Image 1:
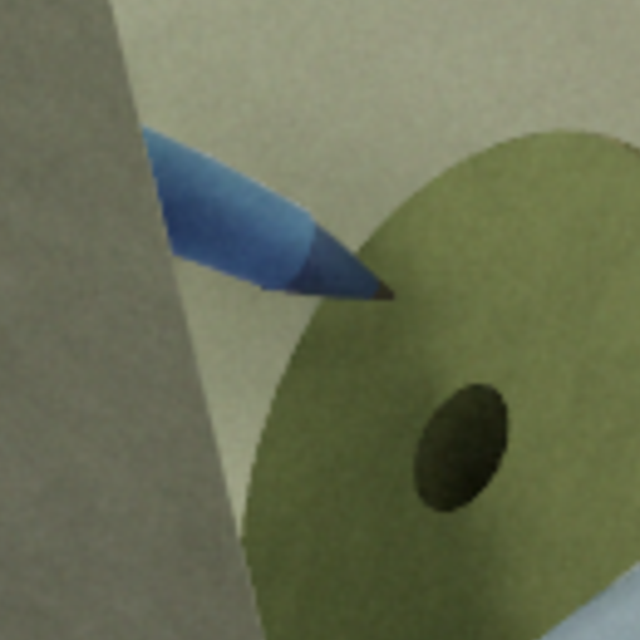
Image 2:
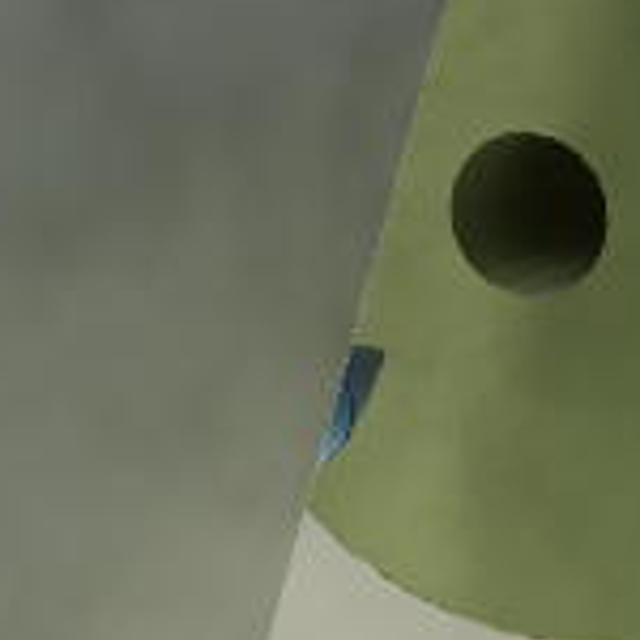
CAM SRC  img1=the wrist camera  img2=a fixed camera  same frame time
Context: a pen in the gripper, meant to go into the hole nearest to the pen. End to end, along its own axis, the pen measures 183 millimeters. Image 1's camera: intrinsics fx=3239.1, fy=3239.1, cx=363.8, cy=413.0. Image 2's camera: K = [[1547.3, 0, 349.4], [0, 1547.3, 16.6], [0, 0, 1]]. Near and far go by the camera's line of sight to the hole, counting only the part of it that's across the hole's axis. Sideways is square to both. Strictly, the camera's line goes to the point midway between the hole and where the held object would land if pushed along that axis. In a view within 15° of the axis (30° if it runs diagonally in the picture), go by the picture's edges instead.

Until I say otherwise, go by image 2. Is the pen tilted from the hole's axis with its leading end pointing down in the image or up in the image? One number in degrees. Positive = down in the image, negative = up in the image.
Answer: -5
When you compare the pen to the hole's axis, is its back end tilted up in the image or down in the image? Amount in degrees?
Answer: 5° down
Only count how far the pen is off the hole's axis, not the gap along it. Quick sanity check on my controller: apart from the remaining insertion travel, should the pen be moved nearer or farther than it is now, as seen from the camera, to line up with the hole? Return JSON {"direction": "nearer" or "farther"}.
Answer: {"direction": "nearer"}
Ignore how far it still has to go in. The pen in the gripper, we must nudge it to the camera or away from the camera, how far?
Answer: To the camera, 7 mm.
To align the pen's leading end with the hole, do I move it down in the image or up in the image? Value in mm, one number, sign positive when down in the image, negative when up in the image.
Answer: -5
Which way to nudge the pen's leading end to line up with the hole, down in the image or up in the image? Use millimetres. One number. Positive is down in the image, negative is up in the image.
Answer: -5
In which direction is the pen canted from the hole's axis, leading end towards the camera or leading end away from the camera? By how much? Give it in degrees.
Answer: 1° away
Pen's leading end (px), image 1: [393, 297]
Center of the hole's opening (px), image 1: [461, 447]
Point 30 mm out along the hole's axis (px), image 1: [107, 290]
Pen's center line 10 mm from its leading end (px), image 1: [272, 244]
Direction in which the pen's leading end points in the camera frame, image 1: [0.79, 0.32, 0.53]
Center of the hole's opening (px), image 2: [526, 214]
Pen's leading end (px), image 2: [381, 353]
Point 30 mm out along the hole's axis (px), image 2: [212, 295]
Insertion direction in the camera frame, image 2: [0.49, 0.01, 0.87]
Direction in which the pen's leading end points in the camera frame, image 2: [0.44, -0.05, 0.89]
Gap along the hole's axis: 7 mm
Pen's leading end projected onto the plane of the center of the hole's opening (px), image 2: [439, 331]
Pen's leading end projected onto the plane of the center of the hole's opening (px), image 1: [467, 332]
